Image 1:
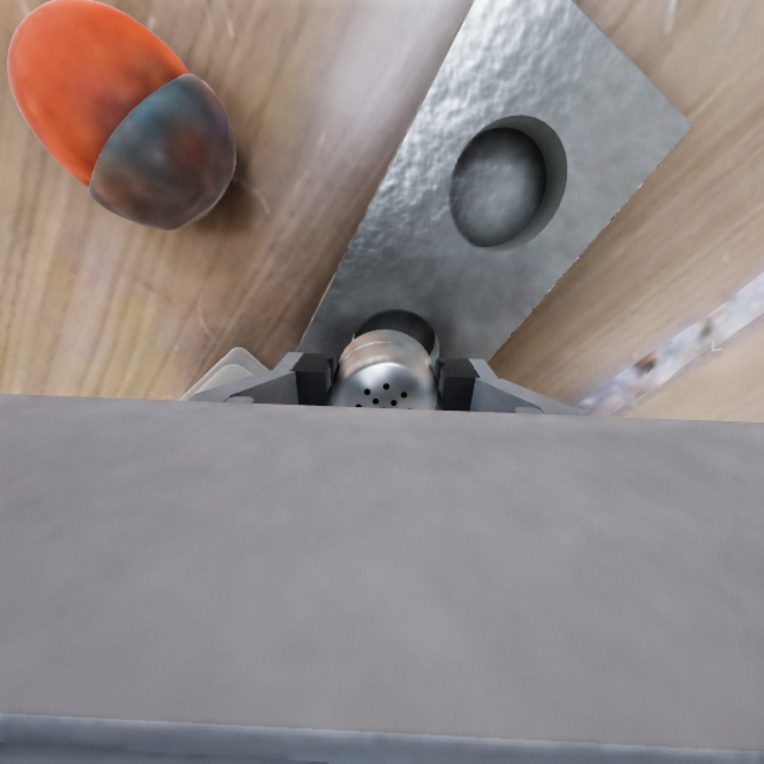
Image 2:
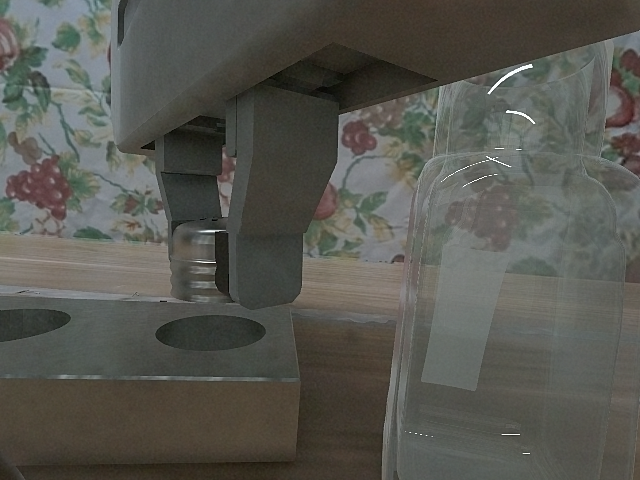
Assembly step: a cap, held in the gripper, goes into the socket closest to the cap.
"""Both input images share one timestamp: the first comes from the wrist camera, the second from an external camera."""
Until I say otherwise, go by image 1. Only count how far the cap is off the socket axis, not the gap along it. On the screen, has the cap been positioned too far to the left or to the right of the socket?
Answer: It has been positioned too far to the left.
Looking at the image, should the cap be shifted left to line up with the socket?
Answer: No
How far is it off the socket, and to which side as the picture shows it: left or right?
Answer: 3.4 mm to the left
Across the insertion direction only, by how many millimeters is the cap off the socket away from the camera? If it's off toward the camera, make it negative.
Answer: +2.4 mm
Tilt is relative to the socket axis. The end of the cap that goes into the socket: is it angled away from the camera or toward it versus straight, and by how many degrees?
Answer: Away from the camera, 4°
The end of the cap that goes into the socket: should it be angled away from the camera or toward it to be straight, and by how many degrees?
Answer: Toward the camera, 4°
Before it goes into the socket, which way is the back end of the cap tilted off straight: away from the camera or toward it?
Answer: The back end is tilted 4° toward the camera.
